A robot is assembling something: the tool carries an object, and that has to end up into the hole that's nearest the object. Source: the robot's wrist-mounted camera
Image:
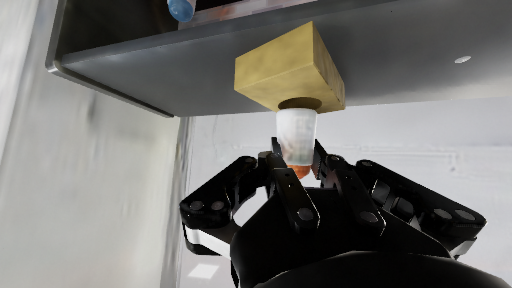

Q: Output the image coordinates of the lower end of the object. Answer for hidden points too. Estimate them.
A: x=296, y=111
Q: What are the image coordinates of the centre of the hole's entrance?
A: x=299, y=105
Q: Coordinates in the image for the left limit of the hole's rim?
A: x=277, y=107
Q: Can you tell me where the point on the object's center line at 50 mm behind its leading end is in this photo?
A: x=294, y=167
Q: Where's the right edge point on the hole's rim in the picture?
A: x=322, y=104
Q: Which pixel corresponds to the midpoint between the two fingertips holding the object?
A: x=292, y=147
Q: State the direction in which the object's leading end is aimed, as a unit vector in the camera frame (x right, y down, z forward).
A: [0.04, -1.00, 0.00]
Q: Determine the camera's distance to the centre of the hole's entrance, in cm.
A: 15.8 cm
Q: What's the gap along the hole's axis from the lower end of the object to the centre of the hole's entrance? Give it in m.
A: 0.0028 m
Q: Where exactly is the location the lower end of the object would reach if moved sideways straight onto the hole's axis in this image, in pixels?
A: x=299, y=109
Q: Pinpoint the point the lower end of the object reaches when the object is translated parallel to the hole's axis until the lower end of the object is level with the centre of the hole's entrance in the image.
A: x=296, y=108
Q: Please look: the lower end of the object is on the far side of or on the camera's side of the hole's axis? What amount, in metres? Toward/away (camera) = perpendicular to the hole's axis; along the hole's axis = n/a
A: Hard to tell from this view: somewhere between 0.0030 m to the far side and 0.0130 m to the far side. I'd look again from closer, or from another side.
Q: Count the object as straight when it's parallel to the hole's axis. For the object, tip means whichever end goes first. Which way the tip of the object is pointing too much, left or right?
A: It points too much to the right.
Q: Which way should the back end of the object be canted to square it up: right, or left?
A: It should be canted right.
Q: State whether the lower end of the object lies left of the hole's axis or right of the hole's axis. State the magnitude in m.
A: Left, 0.0026 m
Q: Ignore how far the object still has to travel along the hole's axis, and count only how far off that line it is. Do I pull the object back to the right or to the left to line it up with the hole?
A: right
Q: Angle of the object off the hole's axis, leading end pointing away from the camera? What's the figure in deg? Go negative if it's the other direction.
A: -8
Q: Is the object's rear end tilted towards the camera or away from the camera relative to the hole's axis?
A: Away
